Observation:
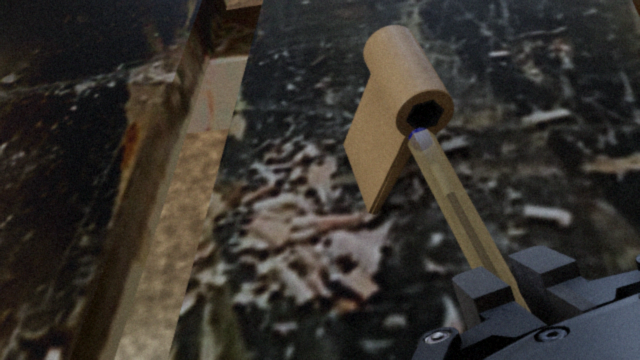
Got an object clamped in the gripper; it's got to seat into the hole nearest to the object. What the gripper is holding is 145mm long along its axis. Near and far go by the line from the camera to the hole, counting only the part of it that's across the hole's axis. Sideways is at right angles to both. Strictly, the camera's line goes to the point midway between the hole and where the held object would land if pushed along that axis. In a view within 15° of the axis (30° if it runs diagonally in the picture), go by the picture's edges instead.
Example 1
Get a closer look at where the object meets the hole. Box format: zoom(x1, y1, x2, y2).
zoom(300, 60, 470, 230)
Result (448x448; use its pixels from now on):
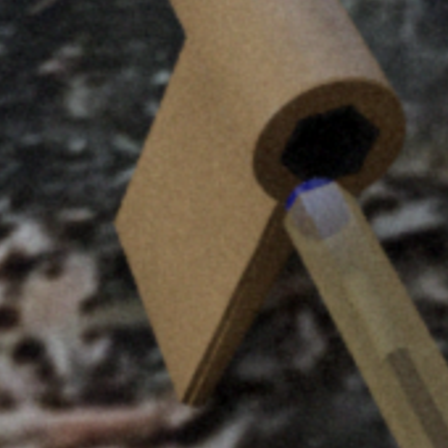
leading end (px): (310, 195)
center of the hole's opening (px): (329, 146)
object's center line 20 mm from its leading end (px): (388, 340)
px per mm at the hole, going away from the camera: 6.8
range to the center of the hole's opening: 18.3 cm
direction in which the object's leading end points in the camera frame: [-0.28, -0.75, 0.60]
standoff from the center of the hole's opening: 6.8 mm
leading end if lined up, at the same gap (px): (350, 186)
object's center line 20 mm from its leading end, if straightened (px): (377, 327)
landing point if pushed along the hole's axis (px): (290, 155)

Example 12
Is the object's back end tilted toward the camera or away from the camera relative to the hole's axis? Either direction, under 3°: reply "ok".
away

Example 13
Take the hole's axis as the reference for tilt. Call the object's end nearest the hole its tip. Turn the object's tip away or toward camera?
away
